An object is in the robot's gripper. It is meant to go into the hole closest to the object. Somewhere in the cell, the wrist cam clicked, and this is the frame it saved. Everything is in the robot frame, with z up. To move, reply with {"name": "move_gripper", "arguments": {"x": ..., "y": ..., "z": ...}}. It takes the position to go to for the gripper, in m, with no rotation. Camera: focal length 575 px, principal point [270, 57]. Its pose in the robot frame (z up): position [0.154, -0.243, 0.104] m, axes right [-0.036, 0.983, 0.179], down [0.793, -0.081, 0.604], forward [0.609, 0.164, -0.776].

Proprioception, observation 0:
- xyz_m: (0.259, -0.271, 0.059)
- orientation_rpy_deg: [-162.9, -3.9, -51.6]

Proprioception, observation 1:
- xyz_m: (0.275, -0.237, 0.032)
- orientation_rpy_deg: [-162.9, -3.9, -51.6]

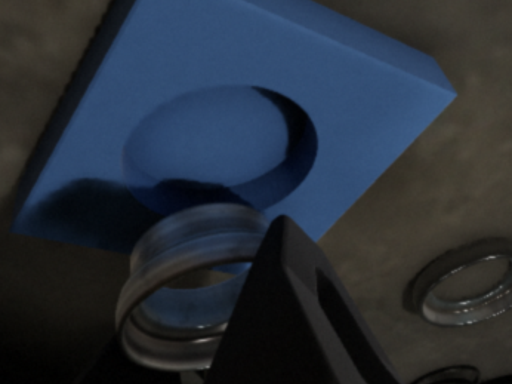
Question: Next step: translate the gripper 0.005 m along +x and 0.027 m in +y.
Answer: {"name": "move_gripper", "arguments": {"x": 0.280, "y": -0.210, "z": 0.032}}

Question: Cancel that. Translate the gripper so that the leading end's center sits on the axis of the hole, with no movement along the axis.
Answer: {"name": "move_gripper", "arguments": {"x": 0.255, "y": -0.231, "z": 0.032}}
